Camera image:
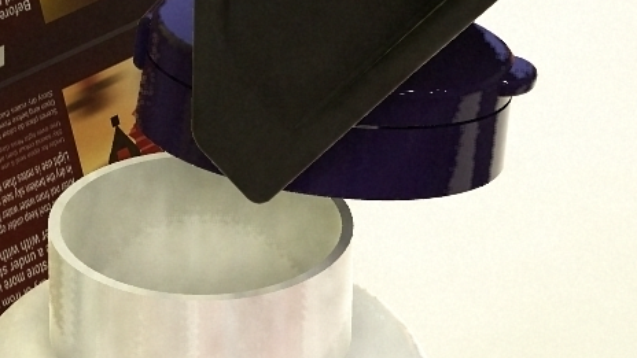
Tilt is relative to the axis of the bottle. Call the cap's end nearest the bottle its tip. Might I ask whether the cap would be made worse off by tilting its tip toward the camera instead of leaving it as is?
Yes

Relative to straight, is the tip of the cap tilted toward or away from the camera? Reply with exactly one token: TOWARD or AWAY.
TOWARD

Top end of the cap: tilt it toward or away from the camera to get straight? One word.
toward

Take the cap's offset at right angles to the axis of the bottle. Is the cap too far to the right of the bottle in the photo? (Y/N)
Y

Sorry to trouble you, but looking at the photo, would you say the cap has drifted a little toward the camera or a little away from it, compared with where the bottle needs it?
toward

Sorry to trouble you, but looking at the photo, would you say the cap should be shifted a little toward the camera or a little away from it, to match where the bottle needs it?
away

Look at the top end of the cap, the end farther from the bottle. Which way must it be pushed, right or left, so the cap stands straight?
Left

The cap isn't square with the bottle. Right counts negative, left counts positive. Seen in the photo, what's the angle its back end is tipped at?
-6.5°
